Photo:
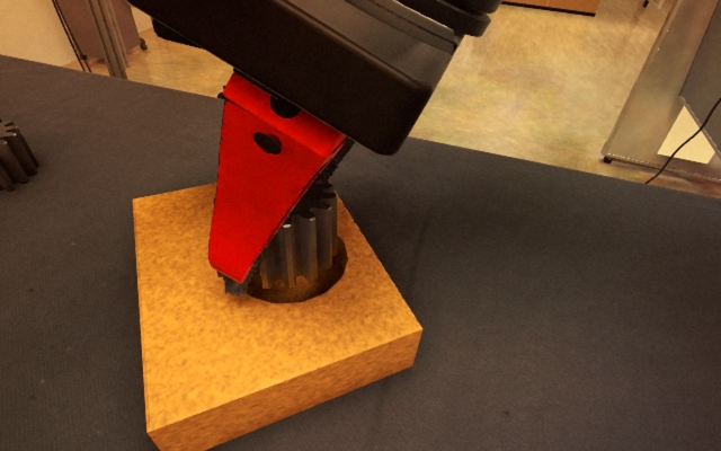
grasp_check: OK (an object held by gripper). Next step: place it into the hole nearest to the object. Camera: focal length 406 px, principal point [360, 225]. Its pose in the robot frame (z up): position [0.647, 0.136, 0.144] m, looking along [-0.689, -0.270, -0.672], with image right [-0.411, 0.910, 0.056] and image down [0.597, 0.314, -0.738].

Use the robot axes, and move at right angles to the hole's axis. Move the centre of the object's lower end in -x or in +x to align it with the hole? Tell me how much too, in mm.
3.0 mm -x

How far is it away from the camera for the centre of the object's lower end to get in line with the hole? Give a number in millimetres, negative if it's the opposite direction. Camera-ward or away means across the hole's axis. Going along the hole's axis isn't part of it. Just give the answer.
+1.7

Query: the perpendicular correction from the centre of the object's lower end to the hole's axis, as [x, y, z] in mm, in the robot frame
[-3.0, 1.2, 0.0]

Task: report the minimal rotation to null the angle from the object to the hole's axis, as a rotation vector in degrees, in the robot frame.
[-5, 9, 0]

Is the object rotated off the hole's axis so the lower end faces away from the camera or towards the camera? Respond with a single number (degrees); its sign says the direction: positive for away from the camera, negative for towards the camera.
-10
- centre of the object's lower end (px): [282, 252]
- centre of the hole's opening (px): [289, 256]
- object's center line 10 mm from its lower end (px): [280, 230]
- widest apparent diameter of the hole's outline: 118 px
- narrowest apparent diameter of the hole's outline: 84 px
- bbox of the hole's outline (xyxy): [230, 218, 347, 303]
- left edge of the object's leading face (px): [224, 258]
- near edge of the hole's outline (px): [294, 303]
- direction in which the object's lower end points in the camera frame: [-0.03, 0.85, 0.53]
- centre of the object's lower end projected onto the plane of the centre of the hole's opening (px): [282, 260]
